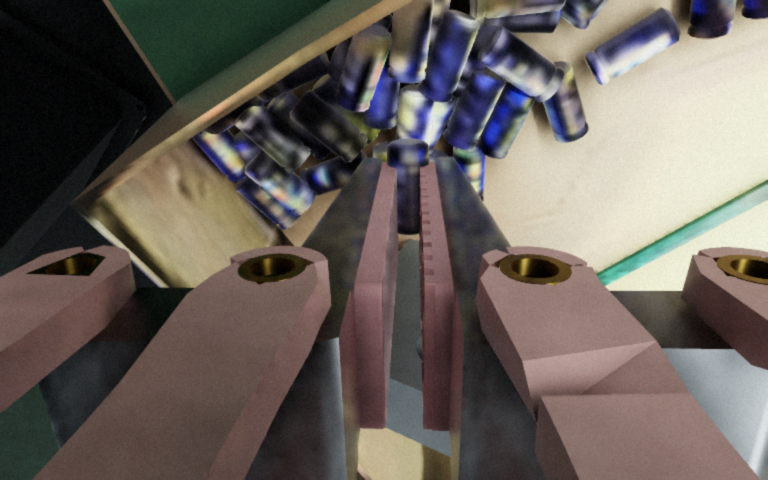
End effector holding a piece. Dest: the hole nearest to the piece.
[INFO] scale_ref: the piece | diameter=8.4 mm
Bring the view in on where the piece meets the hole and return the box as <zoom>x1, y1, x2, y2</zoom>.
<zoom>270, 90, 590, 410</zoom>
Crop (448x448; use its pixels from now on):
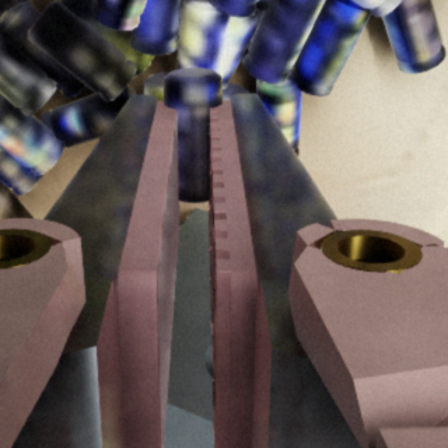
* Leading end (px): (195, 194)
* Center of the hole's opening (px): (239, 359)
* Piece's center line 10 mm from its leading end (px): (193, 130)
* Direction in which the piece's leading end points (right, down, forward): [0.04, 0.92, 0.38]
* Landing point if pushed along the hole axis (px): (197, 338)
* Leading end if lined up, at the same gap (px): (245, 214)
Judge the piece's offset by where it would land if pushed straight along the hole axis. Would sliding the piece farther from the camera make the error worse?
Yes
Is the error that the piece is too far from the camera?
Yes
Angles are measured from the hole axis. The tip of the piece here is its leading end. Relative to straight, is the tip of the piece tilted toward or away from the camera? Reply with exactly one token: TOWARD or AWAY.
TOWARD
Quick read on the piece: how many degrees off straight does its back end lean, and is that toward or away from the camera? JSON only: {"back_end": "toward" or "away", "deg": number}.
{"back_end": "away", "deg": 16}
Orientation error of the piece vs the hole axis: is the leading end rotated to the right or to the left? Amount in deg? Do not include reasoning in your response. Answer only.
Right, 1 degree
